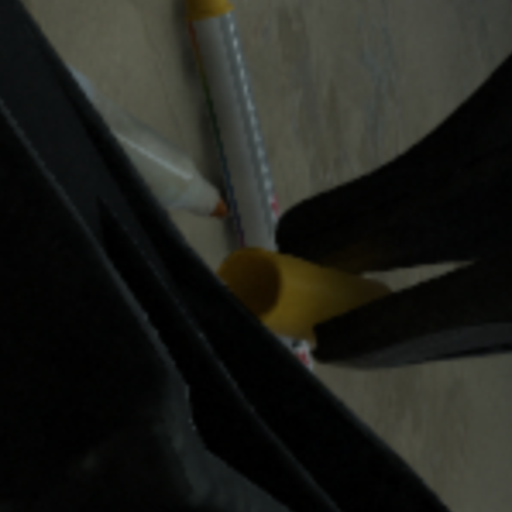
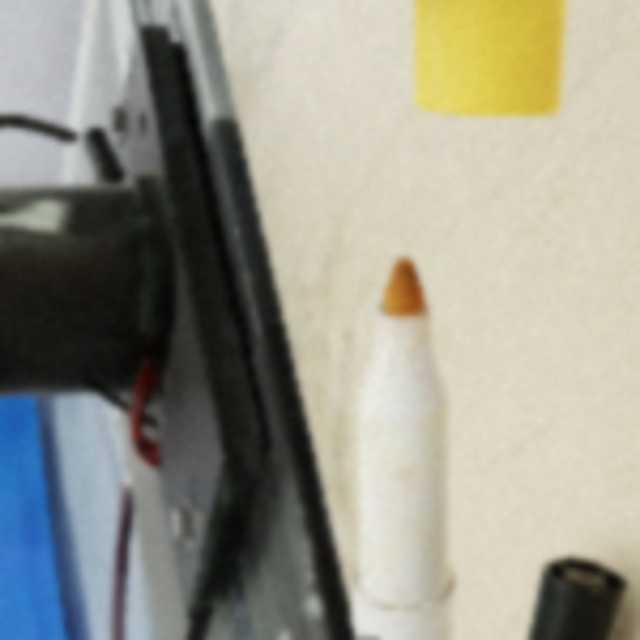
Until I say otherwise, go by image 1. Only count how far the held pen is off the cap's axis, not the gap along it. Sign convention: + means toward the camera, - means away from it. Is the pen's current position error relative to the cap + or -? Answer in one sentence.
The error is +.
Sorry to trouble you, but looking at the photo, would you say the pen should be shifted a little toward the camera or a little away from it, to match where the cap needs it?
away
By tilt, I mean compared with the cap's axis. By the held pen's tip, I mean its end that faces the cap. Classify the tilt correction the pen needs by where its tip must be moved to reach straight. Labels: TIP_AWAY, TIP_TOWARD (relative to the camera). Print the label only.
TIP_AWAY
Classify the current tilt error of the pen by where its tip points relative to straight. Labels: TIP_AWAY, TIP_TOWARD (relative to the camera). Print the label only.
TIP_TOWARD
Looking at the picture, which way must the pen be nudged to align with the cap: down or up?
Down
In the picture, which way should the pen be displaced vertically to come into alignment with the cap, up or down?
Down
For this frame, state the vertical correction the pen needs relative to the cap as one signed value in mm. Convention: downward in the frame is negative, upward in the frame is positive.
-8.2 mm
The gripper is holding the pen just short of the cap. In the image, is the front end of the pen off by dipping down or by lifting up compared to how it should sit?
down
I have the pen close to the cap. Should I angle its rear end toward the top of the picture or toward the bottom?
Bottom
